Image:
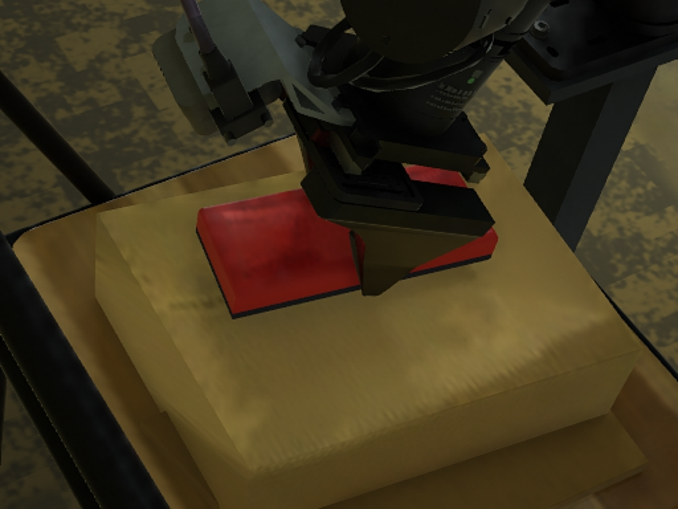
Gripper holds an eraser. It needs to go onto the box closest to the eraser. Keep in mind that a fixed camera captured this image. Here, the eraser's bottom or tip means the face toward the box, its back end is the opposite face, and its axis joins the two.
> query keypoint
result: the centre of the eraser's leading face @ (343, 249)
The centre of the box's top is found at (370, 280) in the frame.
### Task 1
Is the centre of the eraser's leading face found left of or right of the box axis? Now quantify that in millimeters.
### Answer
17.5 mm left

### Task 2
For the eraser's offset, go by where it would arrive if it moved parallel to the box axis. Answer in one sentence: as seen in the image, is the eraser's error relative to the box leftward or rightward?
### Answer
Its error is leftward.

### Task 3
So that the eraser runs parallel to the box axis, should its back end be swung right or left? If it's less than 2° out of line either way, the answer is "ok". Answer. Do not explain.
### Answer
ok

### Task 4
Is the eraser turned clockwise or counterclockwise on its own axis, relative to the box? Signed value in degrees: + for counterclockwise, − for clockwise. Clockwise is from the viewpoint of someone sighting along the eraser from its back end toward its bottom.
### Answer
-1.3

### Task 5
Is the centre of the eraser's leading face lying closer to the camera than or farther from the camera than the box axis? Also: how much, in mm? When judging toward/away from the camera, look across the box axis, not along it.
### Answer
7.3 mm farther

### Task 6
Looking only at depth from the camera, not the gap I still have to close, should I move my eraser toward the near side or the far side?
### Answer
Toward the near side.

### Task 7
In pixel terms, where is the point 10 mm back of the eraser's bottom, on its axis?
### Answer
(346, 237)

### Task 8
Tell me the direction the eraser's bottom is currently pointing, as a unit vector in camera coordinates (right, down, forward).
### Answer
[-0.17, 0.63, 0.76]

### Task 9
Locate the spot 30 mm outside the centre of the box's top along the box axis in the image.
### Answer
(380, 243)

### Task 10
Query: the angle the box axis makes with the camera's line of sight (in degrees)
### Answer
39.8

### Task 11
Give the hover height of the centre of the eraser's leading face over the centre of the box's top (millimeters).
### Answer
9.5

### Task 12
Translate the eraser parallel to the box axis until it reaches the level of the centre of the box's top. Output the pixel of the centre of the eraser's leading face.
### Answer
(340, 261)

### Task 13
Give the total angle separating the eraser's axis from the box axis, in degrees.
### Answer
1.1
